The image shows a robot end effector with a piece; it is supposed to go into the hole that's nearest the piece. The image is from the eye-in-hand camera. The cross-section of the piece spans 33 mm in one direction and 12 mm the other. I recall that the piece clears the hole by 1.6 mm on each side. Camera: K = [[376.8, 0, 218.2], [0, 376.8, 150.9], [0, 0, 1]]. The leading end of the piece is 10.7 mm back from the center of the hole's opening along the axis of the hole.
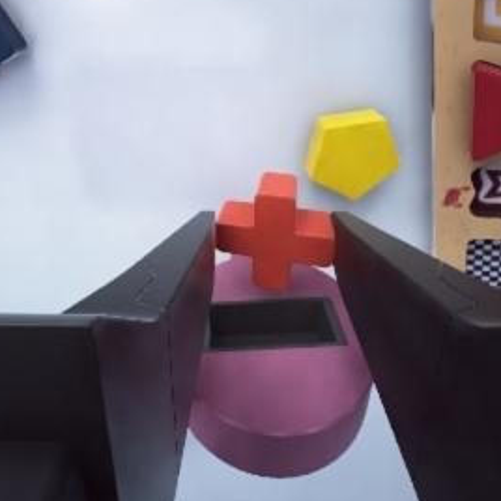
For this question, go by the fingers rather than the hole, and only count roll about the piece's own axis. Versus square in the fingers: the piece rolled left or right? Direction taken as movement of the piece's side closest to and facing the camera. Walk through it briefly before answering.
Across its leading end, its midline runs from (255,272) to (288,277)
Square in the fingers, that would run from (254,274) to (288,275)
So it's rolled about 11° left
Answer: left

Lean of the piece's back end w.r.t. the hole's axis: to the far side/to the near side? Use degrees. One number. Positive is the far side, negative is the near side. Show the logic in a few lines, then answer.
If it were straight, the piece would be seen about 47° from end-on
It's seen about 46° from end-on
Its back end leans 47 - 46 = 1° to the near side, so its leading end points to the far side
Answer: -1

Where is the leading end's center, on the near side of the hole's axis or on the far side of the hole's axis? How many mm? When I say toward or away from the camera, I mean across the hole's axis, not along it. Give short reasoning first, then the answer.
Leading end at (271,275), hole at (269,322)
Gap along the axis ≈ 10.7 mm
Pushed straight in, it lands at (270,300)
Its miss has a component of 22.0 px to the far side
Scale that way ≈ 2.61 px/mm
Offset = 22.0 / 2.61 = 8.4 mm
Answer: far side, 8.4 mm

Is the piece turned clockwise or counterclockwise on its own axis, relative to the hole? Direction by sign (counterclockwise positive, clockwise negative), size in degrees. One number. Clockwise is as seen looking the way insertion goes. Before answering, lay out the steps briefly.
Across its leading end, its midline runs from (255,272) to (288,277)
Matched to the hole, that would run from (255,275) to (288,274)
So it's rolled about 16° clockwise
Answer: -16

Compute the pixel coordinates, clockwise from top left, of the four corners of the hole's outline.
(208,305), (321,299), (337,342), (209,348)

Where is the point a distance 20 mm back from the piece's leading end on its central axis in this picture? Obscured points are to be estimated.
(275,222)

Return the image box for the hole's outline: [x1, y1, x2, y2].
[208, 299, 337, 348]

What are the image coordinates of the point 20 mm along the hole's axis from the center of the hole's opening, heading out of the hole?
(271,271)

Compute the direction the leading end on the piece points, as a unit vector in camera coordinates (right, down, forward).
[0.01, 0.89, 0.45]

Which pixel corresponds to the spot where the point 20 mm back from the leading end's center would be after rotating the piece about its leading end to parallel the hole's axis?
(274,221)
